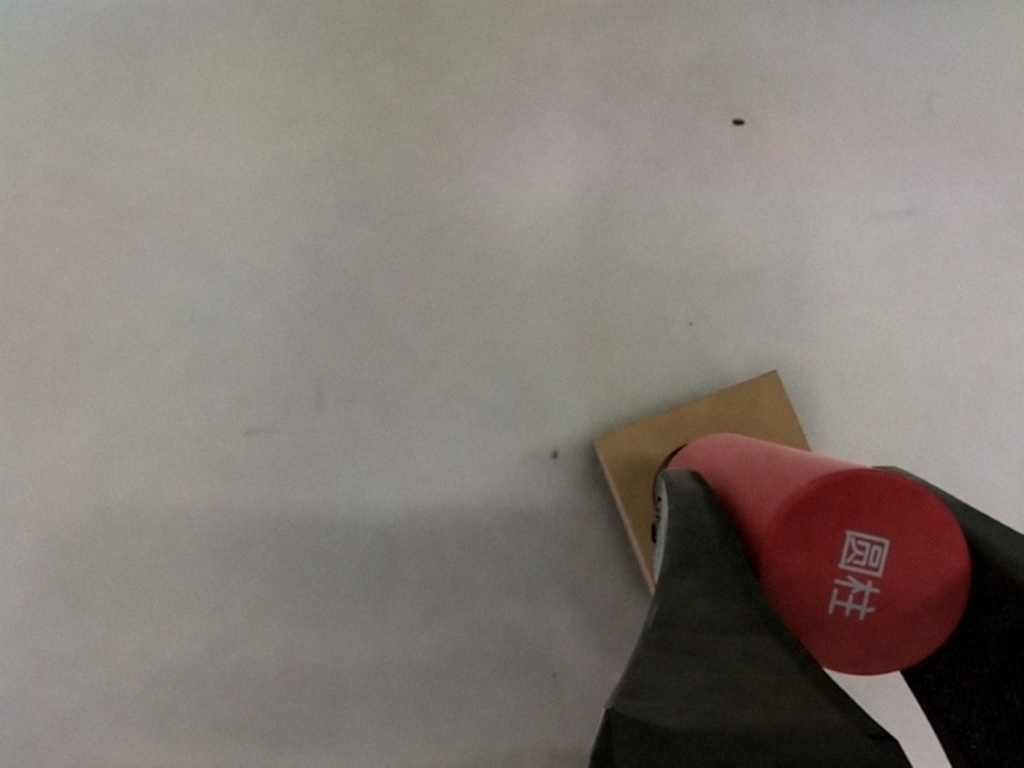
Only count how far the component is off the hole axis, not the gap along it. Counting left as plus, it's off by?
2.4 mm

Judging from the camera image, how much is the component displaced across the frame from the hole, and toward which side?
2.4 mm toward the left

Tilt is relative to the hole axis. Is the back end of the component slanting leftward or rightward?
It slants rightward.

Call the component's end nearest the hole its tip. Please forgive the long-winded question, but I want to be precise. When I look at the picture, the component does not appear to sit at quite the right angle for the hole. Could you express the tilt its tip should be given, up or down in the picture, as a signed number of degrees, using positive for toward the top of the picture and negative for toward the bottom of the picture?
-7°

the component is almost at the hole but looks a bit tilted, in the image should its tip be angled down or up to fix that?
its tip should be angled down.

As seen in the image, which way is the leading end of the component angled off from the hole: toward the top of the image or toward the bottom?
top

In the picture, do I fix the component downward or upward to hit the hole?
Fix it downward in the picture.

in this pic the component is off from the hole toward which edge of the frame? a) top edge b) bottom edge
a
